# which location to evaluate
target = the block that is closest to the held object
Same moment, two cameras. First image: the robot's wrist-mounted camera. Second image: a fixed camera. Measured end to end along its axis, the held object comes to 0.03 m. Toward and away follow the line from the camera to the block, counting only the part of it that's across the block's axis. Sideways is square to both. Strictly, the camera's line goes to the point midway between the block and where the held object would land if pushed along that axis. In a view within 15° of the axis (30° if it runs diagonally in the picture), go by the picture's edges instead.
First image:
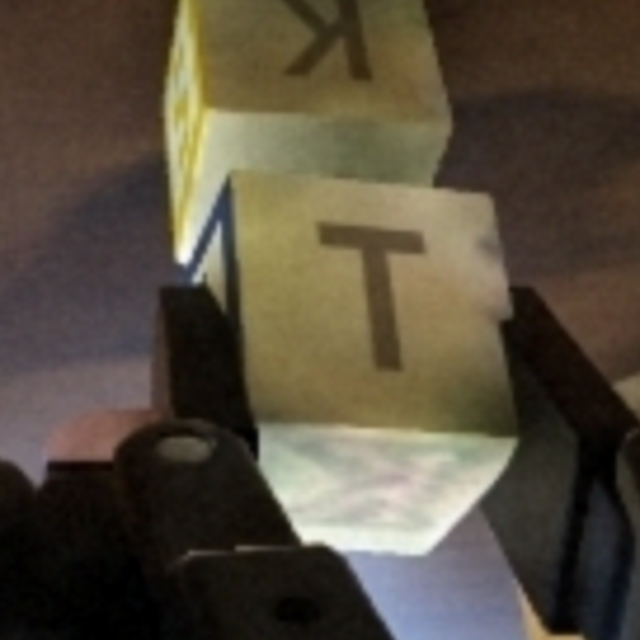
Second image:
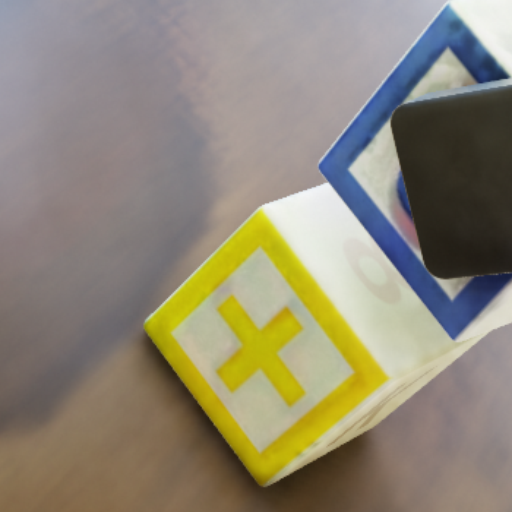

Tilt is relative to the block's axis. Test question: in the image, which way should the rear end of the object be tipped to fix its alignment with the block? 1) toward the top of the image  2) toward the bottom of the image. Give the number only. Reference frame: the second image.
2
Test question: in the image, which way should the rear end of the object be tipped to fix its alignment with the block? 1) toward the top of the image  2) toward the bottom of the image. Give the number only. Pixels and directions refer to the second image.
2
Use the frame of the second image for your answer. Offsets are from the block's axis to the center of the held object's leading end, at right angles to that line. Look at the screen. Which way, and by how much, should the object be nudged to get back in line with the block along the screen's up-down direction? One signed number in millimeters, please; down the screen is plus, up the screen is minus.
-2.5 mm
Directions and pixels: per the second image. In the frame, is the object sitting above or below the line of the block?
Below
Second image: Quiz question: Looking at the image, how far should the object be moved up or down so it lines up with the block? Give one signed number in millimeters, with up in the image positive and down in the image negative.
+2.5 mm
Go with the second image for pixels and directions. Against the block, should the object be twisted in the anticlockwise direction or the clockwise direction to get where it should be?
anticlockwise
